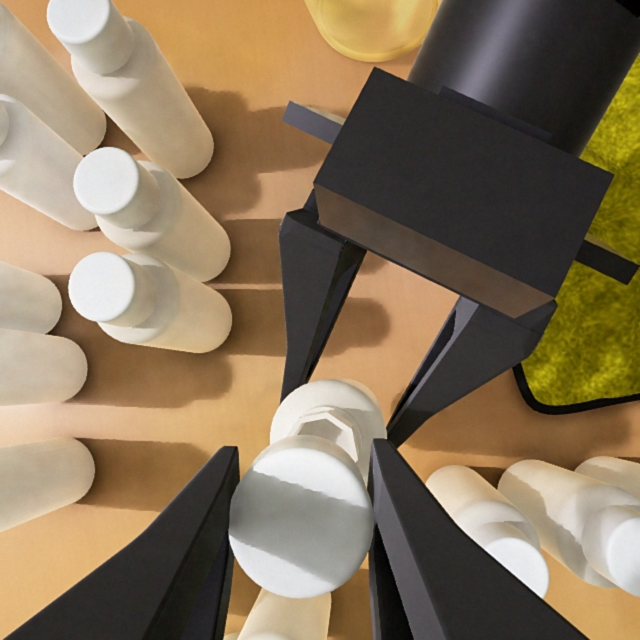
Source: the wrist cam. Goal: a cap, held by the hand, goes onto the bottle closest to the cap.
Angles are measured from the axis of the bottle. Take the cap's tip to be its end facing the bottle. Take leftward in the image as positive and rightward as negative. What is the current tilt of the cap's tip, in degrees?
5°
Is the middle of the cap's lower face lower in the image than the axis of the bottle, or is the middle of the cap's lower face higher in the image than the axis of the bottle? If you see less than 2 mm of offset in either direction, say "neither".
lower
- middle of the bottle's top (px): [320, 450]
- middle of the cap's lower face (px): [304, 497]
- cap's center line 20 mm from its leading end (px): [301, 519]
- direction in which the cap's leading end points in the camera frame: [0.00, 0.10, 1.00]
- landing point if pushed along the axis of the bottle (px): [317, 471]
